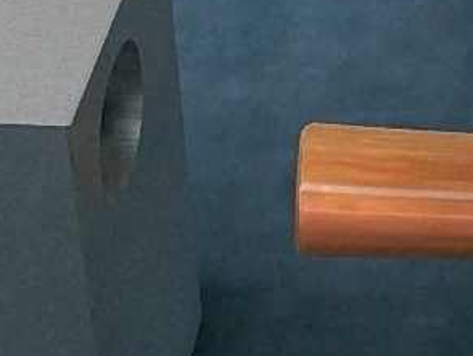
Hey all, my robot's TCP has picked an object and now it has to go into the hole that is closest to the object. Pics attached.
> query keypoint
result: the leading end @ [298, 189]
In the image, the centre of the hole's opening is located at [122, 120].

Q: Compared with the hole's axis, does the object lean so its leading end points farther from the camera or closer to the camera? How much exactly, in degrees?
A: closer, 5 deg
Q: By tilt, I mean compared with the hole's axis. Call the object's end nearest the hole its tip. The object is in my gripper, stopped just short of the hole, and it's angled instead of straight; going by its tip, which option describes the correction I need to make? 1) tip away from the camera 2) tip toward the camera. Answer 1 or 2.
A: 1
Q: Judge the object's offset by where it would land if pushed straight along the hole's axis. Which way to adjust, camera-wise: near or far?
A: Near.
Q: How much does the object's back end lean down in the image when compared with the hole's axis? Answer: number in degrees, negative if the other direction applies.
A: -1
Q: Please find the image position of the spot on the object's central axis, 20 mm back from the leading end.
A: [414, 193]
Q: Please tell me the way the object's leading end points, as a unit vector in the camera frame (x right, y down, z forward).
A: [-0.98, -0.03, 0.21]
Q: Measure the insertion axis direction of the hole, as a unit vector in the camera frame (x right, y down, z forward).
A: [-0.95, -0.04, 0.31]
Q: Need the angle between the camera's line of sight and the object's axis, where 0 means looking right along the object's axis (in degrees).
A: 88 deg
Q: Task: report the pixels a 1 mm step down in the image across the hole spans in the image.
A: 5.6
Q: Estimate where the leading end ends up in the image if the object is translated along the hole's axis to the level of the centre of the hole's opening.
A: [130, 181]
